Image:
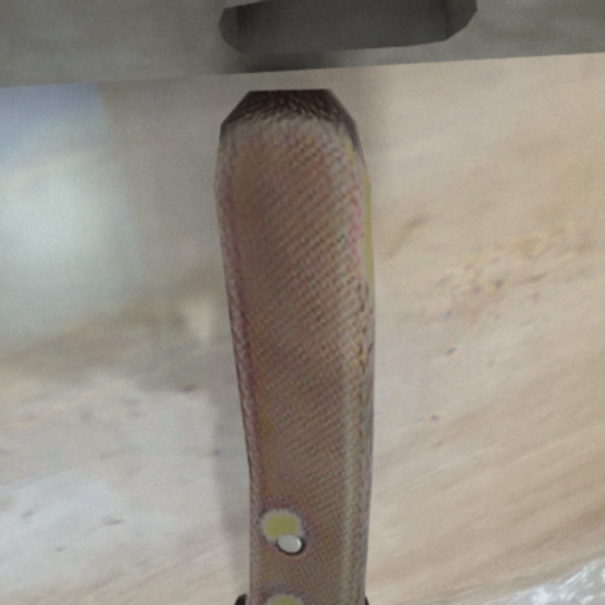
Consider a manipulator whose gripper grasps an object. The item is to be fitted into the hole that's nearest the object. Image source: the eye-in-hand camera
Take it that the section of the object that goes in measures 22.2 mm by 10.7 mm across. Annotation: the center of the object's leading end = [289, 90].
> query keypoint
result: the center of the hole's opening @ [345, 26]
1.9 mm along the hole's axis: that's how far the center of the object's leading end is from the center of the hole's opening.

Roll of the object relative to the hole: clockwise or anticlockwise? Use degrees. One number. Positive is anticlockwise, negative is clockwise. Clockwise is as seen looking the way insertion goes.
12
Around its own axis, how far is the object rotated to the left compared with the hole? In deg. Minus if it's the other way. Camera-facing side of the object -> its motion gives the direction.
12
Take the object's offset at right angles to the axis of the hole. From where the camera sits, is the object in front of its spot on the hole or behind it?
behind
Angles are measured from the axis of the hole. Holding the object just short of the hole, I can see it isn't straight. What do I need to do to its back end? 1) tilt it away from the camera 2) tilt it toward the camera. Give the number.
2
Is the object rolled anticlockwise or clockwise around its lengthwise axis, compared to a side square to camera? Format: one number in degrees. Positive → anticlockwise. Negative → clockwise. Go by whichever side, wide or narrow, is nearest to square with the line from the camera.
13
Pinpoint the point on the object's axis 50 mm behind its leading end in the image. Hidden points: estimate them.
[301, 423]
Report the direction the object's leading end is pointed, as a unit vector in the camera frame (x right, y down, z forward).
[-0.02, -0.90, -0.43]
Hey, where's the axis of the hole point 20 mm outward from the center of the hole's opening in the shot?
[353, 225]
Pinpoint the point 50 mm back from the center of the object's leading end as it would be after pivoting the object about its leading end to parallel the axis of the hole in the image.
[310, 454]
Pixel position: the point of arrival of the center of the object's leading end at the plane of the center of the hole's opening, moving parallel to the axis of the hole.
[288, 74]
